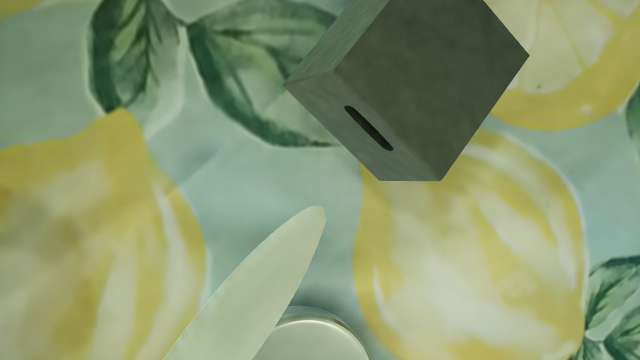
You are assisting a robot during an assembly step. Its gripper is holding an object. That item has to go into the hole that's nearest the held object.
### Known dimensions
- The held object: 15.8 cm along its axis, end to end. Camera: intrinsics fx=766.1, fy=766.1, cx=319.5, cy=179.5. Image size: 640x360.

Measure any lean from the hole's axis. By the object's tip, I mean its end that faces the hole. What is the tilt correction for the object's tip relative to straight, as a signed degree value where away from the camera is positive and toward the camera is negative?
-12.5°
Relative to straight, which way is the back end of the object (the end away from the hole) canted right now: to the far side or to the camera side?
Camera side
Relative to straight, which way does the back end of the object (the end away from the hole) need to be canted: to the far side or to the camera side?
Far side
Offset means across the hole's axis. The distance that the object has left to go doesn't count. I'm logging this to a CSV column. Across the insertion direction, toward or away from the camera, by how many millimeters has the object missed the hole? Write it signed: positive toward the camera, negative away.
3
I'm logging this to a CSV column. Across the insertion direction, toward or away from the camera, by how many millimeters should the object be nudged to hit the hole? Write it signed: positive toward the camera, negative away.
-3
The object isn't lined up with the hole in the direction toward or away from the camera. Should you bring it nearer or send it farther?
Farther
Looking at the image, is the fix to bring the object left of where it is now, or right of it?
The fix is to bring it left.
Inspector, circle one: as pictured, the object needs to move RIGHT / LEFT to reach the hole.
Left
